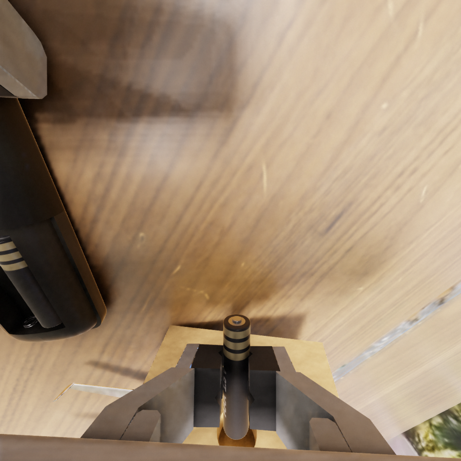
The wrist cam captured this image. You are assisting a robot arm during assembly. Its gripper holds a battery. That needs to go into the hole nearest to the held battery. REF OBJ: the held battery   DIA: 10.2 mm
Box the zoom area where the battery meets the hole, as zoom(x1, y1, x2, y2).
zoom(170, 311, 320, 461)
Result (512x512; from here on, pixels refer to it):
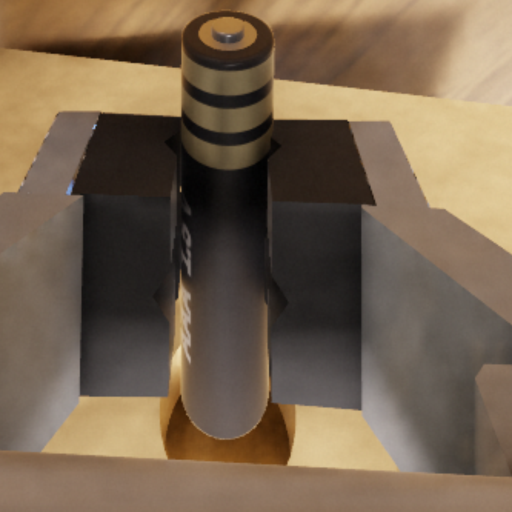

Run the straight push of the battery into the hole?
Not yet. Tilt the battery's back end 22° closer to the camera, pivoting on its leading end. Then push it straight in.
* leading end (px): (224, 389)
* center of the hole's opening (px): (227, 406)
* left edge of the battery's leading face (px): (180, 388)
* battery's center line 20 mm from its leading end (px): (225, 230)
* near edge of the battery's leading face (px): (224, 442)
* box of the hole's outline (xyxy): [159, 320, 295, 510]
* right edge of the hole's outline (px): (295, 409)
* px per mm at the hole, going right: 8.5
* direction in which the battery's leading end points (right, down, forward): [0.00, 1.00, 0.10]
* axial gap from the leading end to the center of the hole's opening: 3.9 mm
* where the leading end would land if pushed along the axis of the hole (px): (224, 403)
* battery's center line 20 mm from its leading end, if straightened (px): (224, 307)
